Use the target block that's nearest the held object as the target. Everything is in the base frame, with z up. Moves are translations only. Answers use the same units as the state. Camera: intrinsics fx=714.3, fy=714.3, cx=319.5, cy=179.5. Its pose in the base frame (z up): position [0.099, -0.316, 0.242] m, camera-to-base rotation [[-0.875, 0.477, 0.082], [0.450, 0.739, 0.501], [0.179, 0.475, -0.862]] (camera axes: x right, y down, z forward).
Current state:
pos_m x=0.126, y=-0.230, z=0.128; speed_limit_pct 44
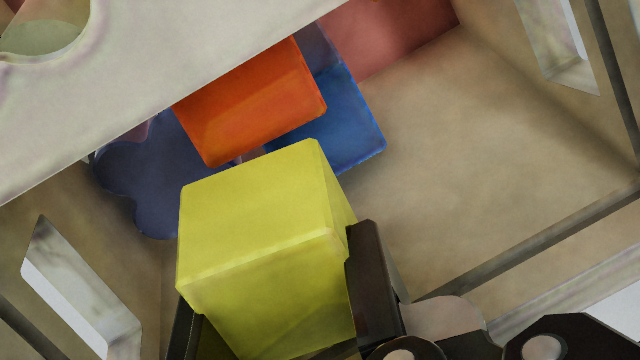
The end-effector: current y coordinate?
-0.230 m
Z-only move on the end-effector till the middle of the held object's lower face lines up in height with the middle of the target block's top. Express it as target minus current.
x=0.000, y=0.000, z=-0.036
